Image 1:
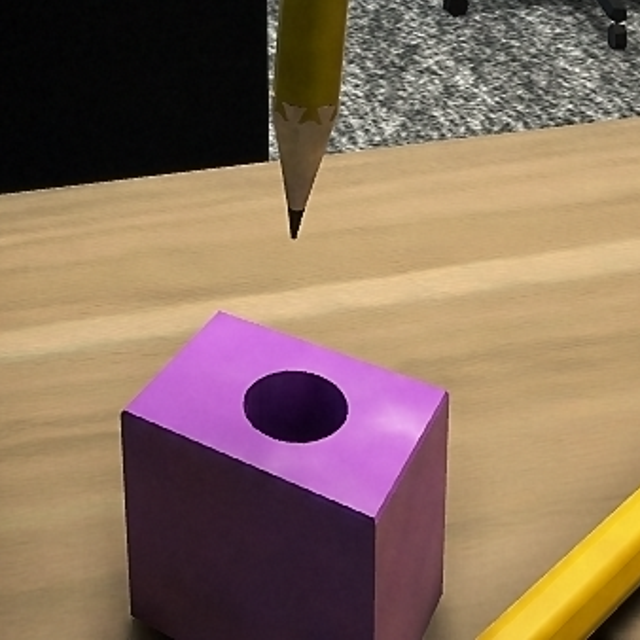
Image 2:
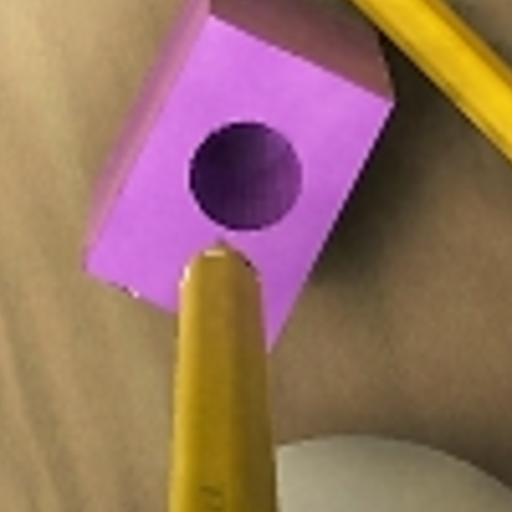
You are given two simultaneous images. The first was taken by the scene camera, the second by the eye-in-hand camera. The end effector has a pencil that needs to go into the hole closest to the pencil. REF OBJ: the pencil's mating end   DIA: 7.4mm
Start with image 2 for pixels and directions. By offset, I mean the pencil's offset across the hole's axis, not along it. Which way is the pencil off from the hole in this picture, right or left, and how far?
Left, 2.8 mm

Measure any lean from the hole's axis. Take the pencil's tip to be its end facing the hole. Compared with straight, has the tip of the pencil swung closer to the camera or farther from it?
farther

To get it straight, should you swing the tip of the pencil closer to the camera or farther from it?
closer
